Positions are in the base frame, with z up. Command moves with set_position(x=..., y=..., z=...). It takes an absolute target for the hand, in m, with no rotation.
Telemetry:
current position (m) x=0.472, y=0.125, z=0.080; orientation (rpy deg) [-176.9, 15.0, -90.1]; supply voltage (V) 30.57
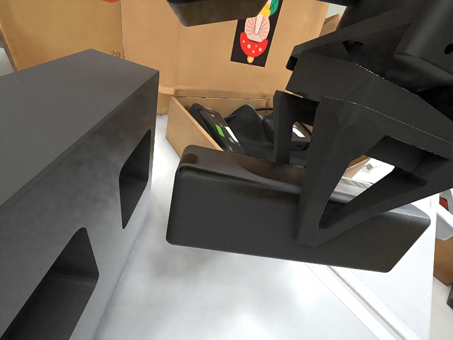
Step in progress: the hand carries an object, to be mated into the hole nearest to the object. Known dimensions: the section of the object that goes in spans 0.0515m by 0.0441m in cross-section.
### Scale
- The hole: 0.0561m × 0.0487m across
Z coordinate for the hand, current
0.080 m

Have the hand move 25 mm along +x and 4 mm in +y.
set_position(x=0.497, y=0.129, z=0.080)
